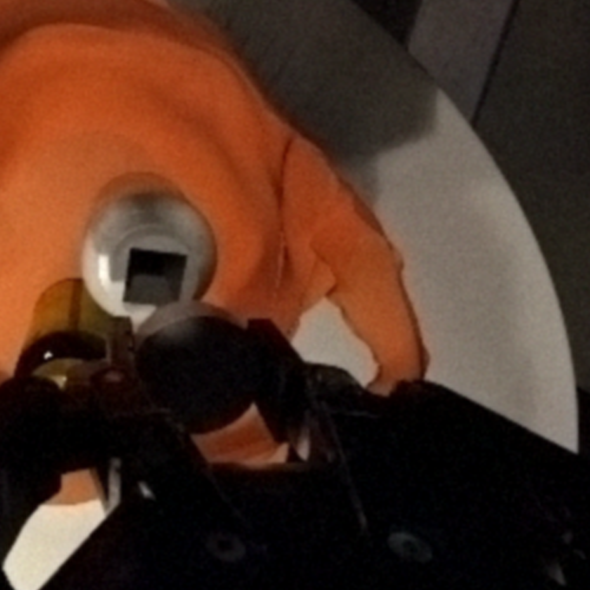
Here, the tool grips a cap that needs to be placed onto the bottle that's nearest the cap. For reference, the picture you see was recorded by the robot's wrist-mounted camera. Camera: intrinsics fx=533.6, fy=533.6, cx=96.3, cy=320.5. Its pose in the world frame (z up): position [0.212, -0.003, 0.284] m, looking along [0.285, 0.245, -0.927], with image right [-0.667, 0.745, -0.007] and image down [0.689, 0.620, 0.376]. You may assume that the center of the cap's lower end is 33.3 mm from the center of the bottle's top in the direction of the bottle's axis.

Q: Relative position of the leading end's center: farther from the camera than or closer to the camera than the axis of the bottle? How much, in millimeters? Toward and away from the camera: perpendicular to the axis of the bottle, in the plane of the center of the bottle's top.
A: Farther, 16 mm
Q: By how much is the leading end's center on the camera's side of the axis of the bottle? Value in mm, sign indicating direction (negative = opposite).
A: -16
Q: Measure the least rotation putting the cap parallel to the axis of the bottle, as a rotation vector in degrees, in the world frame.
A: [1, 1, 0]
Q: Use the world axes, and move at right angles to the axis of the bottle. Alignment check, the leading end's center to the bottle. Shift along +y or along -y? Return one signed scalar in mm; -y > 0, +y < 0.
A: 16
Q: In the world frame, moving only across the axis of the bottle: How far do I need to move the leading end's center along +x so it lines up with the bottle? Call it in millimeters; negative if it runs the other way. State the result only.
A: -6
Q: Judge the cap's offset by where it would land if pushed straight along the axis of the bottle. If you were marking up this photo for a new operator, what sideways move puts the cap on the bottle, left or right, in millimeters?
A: Left, 3 mm
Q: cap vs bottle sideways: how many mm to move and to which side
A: 3 mm, left
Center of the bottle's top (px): (154, 278)
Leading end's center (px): (186, 354)
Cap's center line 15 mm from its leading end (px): (195, 376)
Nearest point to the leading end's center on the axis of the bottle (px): (164, 311)
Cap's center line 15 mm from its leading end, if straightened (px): (194, 376)
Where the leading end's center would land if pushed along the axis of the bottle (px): (173, 315)
